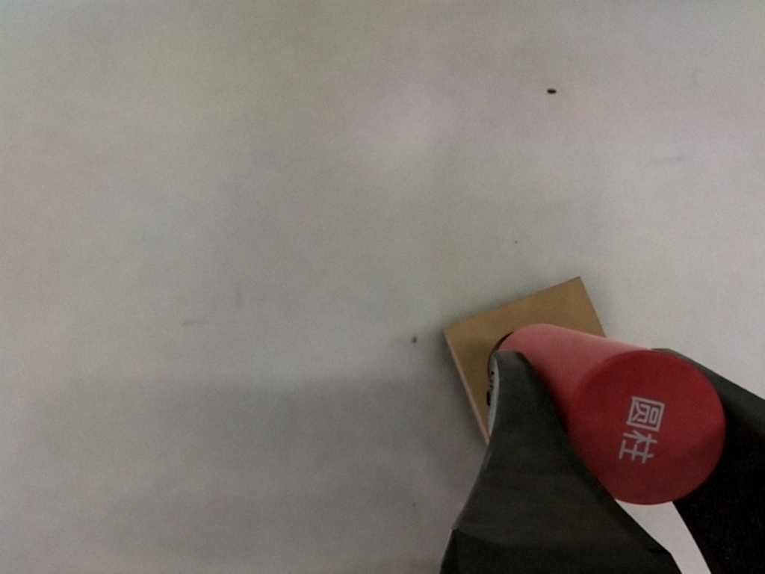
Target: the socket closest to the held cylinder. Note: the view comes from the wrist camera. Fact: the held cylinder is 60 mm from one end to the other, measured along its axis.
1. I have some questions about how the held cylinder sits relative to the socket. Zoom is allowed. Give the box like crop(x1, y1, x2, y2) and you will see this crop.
crop(430, 200, 730, 500)
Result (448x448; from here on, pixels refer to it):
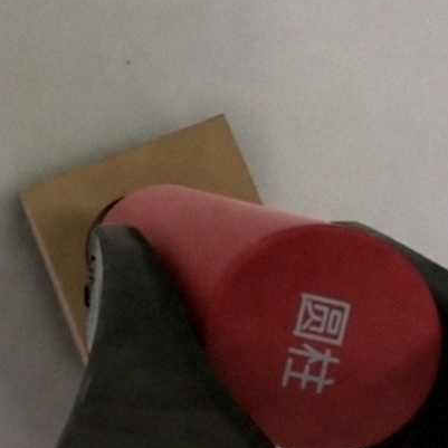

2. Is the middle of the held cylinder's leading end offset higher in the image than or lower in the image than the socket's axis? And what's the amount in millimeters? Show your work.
Leading end at [165, 254], socket at [149, 253]
Gap along the axis ≈ 27.9 mm
Pushed straight in, it lands at [138, 246]
Its miss has a component of 7.2 px up in the image
Scale that way ≈ 4.2 px/mm
Offset = 7.2 / 4.2 = 1.7 mm
Final answer: higher, 1.7 mm

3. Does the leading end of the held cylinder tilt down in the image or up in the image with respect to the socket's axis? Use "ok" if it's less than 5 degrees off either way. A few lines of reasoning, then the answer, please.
Leading end at [165, 254]
50 mm back along its center line: [274, 322]
If it were straight, that would be at [249, 279]
The difference has a component of 43.2 px down in the image
At about 7.52 px/mm, that's 43.2 / 7.52 = 5.7 mm
Its rear end leans asin(5.7 / 50) = 7° that way, so its leading end points up in the image
Final answer: up

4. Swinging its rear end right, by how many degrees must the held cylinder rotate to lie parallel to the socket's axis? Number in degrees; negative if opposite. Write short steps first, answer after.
Leading end at [165, 254]
50 mm back along its center line: [274, 322]
If it were straight, that would be at [249, 279]
The difference has a component of 24.1 px right
At about 7.65 px/mm, that's 24.1 / 7.65 = 3.2 mm
Its rear end leans asin(3.2 / 50) = 4° that way, so its leading end points left
Final answer: -4

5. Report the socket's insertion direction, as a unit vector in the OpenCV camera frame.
[0.09, 0.10, 0.99]

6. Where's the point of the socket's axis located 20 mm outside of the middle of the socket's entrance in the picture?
[168, 259]
